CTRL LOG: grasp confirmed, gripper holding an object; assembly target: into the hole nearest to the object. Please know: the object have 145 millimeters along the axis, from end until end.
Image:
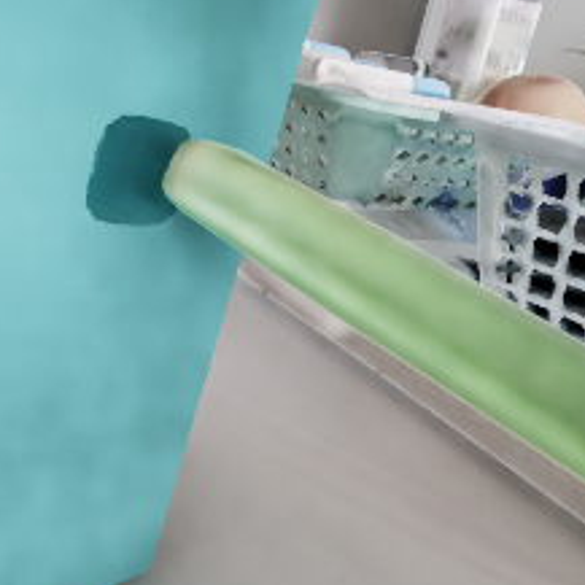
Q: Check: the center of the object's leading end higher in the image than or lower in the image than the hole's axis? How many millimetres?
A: Higher, 3.0 mm
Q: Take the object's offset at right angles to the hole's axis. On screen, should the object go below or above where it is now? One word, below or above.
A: below
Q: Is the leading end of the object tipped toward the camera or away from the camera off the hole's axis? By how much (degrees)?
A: Toward, 7°
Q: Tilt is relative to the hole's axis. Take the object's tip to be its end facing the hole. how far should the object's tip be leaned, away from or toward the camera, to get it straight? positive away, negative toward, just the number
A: +7°
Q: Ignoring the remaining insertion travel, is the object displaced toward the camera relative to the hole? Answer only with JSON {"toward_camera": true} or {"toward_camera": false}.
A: {"toward_camera": false}
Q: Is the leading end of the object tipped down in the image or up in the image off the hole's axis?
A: Up
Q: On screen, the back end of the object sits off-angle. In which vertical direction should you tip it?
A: Up
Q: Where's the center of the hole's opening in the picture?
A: [143, 172]
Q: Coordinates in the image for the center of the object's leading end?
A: [188, 165]
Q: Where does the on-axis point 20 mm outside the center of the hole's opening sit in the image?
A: [262, 217]
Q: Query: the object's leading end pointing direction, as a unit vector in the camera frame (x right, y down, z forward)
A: [-0.72, -0.48, 0.50]
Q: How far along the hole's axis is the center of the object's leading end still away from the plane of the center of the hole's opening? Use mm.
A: 3.3 mm
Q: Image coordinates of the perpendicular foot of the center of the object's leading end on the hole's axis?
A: [160, 179]
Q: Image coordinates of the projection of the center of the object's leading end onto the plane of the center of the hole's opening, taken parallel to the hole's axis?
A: [171, 159]
